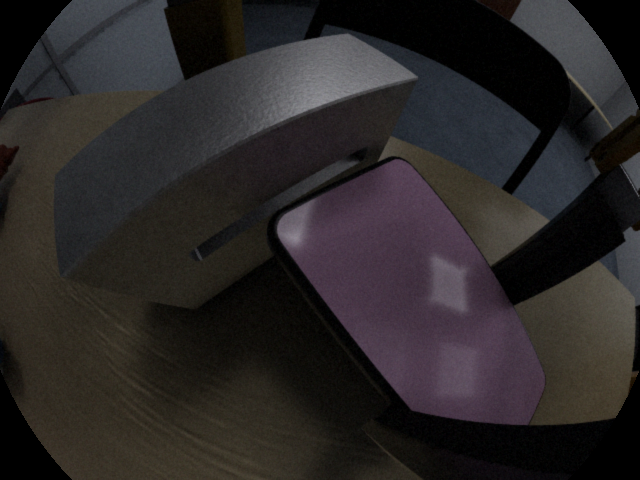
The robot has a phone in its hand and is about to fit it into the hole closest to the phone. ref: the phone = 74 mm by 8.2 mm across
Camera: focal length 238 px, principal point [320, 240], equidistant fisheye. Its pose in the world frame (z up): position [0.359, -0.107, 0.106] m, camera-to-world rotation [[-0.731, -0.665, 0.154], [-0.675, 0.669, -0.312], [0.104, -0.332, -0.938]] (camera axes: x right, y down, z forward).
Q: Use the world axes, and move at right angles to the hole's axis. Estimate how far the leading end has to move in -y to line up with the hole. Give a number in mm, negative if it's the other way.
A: -21.6
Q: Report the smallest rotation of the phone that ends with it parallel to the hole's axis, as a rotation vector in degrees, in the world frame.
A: [0, 1, 0]
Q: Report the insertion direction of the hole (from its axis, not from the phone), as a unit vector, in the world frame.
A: [0.98, -0.17, 0.00]
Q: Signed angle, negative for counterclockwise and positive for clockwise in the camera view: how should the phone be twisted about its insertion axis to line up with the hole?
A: -9°
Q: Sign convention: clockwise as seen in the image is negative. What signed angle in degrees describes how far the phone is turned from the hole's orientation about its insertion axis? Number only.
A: -9
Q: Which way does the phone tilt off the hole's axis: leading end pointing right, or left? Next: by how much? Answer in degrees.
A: 1 degree right
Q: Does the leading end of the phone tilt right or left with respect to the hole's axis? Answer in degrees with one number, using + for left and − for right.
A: -1
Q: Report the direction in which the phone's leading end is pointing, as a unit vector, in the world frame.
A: [0.98, -0.18, 0.02]
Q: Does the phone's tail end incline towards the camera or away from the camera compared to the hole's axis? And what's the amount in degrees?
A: 1 degree away
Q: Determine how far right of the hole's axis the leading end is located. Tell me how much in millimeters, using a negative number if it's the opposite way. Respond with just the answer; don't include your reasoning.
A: 18.6
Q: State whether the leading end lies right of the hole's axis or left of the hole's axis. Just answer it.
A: right
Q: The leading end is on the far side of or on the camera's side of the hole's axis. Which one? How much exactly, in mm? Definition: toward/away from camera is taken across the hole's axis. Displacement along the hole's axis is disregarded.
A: 12.3 mm to the far side
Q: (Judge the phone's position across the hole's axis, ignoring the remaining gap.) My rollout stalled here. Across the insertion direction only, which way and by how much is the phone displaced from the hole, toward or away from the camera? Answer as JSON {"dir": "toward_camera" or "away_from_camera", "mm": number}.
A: {"dir": "away_from_camera", "mm": 12.3}
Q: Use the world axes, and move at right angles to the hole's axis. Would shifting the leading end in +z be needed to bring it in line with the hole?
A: yes
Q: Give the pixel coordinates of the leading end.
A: [341, 181]
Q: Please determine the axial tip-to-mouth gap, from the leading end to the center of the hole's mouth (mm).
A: 3.9
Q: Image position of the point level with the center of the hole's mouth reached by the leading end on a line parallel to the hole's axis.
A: [335, 174]
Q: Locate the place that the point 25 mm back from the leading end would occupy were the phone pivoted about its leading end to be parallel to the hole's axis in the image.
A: [384, 231]
